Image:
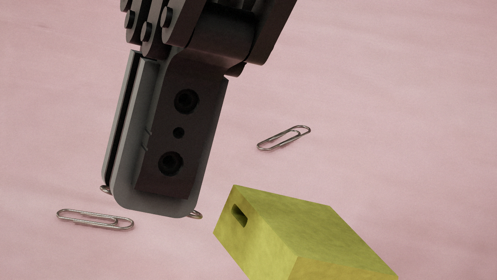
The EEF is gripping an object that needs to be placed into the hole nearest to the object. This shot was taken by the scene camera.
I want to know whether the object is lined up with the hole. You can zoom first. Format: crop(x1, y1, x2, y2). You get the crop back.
crop(170, 180, 270, 280)
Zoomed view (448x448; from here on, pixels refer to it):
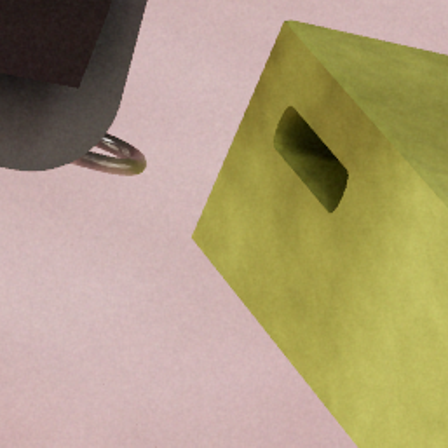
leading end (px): (145, 162)
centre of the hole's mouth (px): (310, 158)
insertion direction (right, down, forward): [0.84, 0.21, 0.51]
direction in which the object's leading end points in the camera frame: [0.91, 0.27, 0.30]
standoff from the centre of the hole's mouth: 9.3 mm
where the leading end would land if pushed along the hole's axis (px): (279, 190)
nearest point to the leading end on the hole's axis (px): (175, 130)
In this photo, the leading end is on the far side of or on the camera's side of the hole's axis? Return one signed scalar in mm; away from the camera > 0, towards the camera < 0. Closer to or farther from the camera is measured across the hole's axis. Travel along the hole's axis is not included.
+2.8
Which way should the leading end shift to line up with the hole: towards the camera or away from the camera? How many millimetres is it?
towards, 2.8 mm
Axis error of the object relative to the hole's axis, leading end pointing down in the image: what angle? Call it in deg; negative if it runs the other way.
+3
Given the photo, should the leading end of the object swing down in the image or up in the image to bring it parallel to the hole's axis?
up
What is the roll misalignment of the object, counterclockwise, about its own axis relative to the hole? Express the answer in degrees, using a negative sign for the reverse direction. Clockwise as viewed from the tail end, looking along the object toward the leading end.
+9
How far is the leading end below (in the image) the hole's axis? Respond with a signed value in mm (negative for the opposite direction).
+2.2
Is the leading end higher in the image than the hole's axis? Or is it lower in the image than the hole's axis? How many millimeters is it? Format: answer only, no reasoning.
lower, 2.2 mm
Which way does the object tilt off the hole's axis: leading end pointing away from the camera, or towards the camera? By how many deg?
towards, 12 degrees
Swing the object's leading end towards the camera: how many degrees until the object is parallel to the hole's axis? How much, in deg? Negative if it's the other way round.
-12
